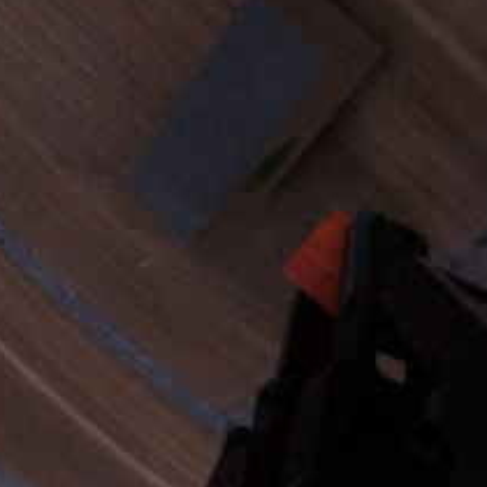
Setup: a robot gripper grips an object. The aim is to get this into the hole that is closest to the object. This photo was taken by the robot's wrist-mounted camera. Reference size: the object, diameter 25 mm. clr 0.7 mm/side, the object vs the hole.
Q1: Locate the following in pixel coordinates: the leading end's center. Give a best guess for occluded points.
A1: (311, 240)
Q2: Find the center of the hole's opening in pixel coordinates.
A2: (273, 164)
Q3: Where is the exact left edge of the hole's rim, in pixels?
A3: (243, 193)
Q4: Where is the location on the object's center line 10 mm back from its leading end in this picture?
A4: (337, 262)
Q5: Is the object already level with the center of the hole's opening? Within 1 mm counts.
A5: No
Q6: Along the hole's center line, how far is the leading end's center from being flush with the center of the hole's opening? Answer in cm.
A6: 2.6 cm
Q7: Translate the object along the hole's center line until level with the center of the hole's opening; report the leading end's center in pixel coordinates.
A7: (249, 177)
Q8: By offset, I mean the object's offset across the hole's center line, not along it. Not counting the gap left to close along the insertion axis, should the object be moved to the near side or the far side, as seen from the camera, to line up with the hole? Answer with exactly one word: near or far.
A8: far
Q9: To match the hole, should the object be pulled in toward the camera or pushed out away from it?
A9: Pushed out
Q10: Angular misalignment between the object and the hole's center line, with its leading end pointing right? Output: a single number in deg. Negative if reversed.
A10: -3.8
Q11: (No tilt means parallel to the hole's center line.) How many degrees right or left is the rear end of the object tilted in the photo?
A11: 3.8° right.
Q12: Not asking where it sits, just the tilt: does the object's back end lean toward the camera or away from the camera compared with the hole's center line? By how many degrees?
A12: Toward, 0.9°
